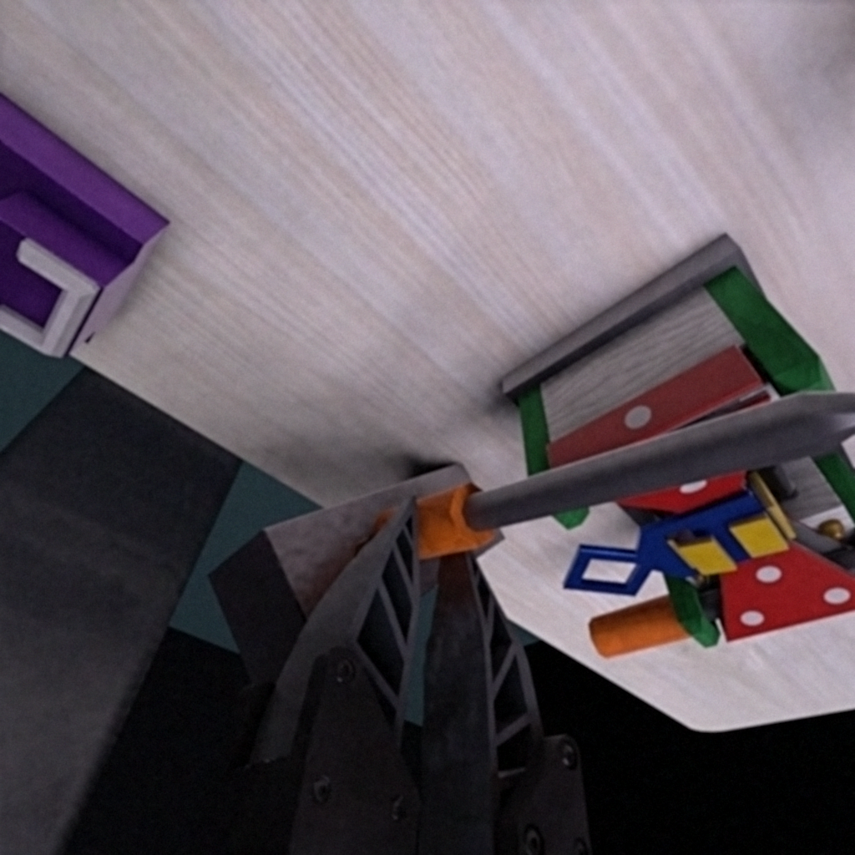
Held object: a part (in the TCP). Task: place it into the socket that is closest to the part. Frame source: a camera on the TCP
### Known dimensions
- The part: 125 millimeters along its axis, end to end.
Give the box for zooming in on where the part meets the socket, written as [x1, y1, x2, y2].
[280, 440, 550, 710]
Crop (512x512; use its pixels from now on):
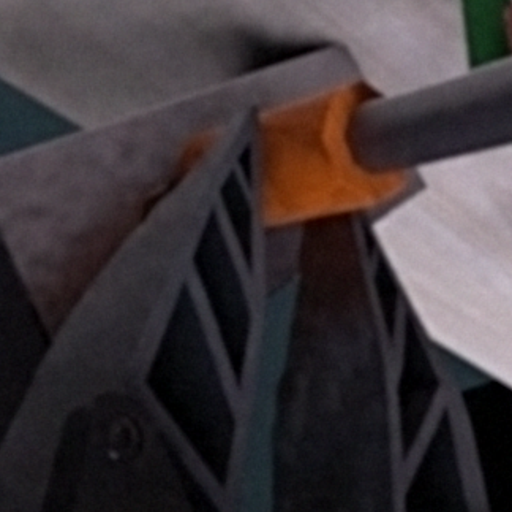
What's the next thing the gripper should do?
Swing the part's rear end 10° toward the top of the picture and 12° to the far side, pivoting on its leading end. Move the part 5.0 mm toward the bottom of the picture and 9.1 mm to the near side. Then push it straight in.
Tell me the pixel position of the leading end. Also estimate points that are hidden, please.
x=216, y=181
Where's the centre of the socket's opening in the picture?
x=184, y=235
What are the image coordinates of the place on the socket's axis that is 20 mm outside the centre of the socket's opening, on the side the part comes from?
x=262, y=189
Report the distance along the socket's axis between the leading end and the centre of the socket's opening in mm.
3.9 mm
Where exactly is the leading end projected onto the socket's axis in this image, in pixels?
x=199, y=227
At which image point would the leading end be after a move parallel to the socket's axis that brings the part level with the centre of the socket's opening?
x=202, y=190
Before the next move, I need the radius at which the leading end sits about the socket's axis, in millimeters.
10.4
